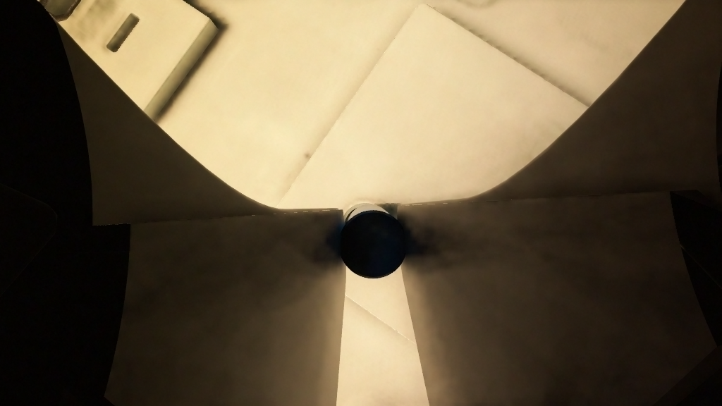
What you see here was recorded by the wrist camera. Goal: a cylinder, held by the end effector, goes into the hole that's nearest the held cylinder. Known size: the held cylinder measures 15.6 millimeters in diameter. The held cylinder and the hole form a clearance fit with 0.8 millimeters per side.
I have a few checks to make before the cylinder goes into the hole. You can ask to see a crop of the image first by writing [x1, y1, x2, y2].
[310, 160, 420, 270]
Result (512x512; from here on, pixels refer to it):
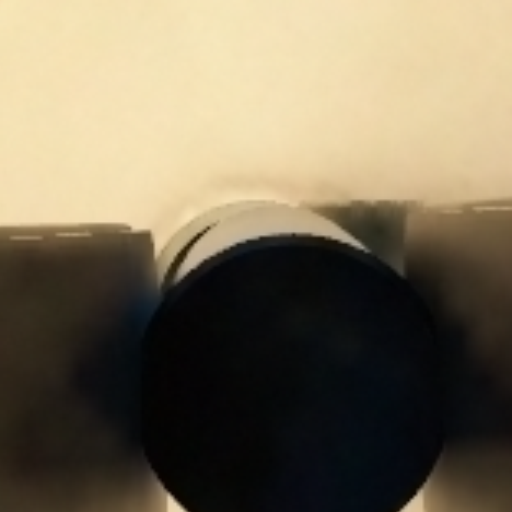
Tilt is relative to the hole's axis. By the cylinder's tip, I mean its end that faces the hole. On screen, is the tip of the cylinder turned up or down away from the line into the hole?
up
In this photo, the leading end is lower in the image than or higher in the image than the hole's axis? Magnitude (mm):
Higher, 0.3 mm
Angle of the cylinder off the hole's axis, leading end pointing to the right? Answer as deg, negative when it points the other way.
-1.2
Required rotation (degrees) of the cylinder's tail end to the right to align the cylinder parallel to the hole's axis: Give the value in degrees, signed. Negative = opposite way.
-1.2
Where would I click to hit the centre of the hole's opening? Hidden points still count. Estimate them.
(255, 312)
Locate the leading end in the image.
(275, 308)
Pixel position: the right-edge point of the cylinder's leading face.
(378, 308)
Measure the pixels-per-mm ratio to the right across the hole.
13.0
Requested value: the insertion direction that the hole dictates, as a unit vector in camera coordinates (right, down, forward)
[0.03, 0.07, 1.00]
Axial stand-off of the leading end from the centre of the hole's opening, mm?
Hard to tell from nearly end-on: roughly 0 to 9 mm. A look from the side would settle it.
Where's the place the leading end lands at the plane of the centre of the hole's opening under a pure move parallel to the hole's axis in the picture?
(275, 308)
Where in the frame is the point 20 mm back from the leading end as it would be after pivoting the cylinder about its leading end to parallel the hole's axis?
(274, 303)
